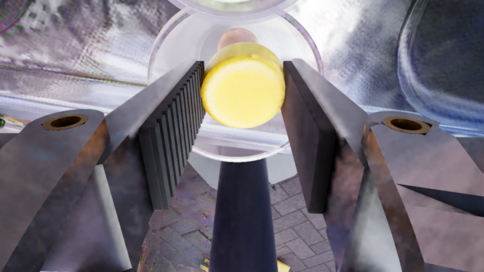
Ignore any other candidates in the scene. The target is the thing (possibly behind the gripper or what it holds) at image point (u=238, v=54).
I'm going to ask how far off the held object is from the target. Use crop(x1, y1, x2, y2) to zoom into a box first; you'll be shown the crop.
crop(150, 0, 320, 170)
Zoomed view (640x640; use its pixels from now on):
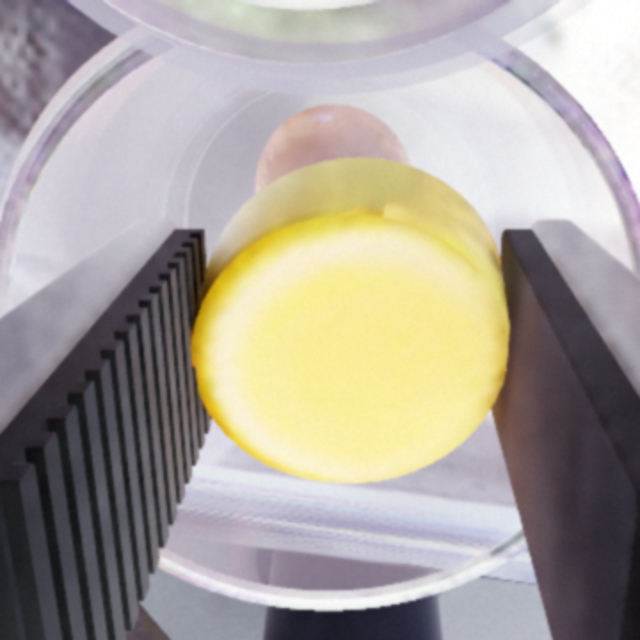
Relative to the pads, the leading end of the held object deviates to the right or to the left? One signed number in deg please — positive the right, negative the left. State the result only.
-1
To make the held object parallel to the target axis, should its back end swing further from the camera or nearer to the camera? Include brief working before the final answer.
Leading end at (352, 295)
10 mm back along its center line: (352, 344)
If it were straight, that would be at (352, 334)
The difference has a component of 10.9 px further from the camera
At about 9.13 px/mm, that's 10.9 / 9.13 = 1.2 mm
Its back end leans asin(1.2 / 10) = 7° that way, so its leading end points nearer to the camera
=> nearer
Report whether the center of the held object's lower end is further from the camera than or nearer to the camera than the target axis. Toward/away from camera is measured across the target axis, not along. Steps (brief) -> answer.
Leading end at (352, 295), target at (332, 206)
Gap along the axis ≈ 45.0 mm
Pushed straight on, it lands at (353, 175)
Its miss has a component of 31.4 px nearer to the camera
Scale that way ≈ 6.86 px/mm
Offset = 31.4 / 6.86 = 4.6 mm
=> nearer
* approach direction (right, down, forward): [0.01, -0.56, 0.83]
